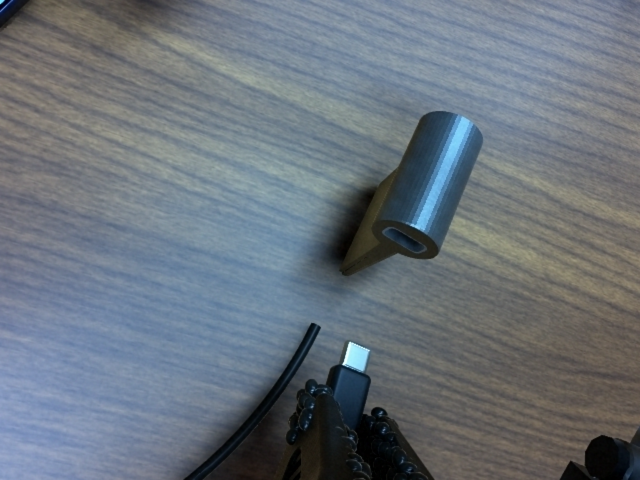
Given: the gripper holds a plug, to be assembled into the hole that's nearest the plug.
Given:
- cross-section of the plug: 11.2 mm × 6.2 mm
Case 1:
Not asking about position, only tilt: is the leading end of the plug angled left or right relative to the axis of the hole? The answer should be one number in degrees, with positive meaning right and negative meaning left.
-8
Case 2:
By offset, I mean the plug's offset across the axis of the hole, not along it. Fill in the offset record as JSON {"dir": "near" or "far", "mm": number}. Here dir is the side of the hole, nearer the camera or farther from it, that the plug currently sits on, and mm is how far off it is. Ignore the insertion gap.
{"dir": "far", "mm": 1.8}
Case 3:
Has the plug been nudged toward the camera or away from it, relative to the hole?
Away from it
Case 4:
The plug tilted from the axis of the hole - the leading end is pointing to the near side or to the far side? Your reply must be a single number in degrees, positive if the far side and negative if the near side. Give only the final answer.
2
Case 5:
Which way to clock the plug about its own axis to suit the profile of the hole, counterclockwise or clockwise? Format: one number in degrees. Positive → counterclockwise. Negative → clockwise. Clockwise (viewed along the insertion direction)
2
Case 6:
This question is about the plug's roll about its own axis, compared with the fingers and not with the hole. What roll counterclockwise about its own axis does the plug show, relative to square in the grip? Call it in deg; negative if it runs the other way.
1
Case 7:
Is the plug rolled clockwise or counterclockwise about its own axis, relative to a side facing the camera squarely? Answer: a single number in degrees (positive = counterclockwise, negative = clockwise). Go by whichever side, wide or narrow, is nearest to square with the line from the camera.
-22
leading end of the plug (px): (359, 344)
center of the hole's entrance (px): (404, 240)
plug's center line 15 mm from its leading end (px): (344, 396)
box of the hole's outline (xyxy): [382, 227, 427, 253]
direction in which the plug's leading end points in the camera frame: [0.28, -0.86, 0.42]
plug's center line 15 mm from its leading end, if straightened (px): (337, 394)
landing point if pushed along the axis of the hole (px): (402, 242)
